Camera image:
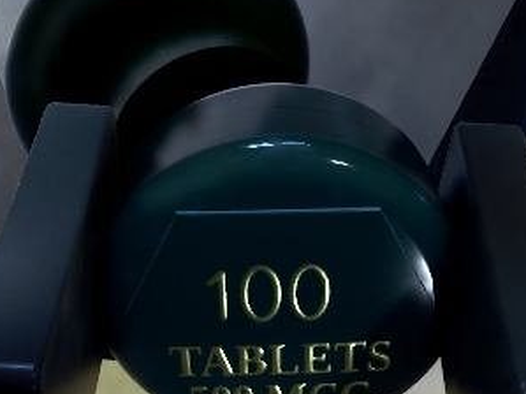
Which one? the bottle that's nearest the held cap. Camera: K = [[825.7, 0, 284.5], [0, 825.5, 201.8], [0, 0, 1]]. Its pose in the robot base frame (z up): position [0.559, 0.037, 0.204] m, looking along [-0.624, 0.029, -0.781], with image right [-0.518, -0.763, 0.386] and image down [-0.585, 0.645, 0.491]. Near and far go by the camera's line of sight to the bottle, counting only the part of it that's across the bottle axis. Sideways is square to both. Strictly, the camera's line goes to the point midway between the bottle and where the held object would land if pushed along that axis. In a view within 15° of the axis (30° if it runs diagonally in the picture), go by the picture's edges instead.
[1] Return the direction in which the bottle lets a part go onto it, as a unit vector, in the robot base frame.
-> [0.00, 0.00, -1.00]
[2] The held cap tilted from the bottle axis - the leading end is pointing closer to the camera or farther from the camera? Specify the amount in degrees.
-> Farther, 10 degrees
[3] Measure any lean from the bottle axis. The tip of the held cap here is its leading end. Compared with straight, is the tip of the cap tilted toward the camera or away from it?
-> The tip is tilted 10° away from the camera.
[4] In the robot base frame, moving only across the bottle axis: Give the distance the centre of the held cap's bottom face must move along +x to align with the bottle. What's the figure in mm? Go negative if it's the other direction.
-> 0.6
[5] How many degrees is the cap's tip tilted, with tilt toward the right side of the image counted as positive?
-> 18°
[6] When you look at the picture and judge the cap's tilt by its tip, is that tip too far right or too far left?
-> The tip is too far right.
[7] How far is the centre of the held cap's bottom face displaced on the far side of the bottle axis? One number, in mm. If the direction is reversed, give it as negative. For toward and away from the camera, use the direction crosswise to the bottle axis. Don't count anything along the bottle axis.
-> 0.6
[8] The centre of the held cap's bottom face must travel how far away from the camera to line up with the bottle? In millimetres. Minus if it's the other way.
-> -0.6
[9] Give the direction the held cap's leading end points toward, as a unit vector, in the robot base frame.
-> [-0.20, -0.29, -0.93]
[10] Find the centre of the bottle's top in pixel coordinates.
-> [217, 150]
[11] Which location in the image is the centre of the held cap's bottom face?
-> [276, 230]
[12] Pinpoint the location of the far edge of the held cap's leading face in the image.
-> [345, 338]
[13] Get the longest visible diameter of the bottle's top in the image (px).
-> 219 px
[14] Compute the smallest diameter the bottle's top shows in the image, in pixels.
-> 184 px
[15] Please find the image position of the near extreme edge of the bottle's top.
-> [157, 68]
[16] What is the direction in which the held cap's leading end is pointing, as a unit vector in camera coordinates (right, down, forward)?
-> [-0.03, -0.53, 0.85]
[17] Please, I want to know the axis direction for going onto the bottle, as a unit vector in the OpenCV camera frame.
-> [-0.39, -0.49, 0.78]
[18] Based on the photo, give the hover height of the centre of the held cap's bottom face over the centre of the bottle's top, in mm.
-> 21.1 mm
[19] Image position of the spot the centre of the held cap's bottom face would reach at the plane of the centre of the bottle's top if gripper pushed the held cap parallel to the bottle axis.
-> [220, 152]
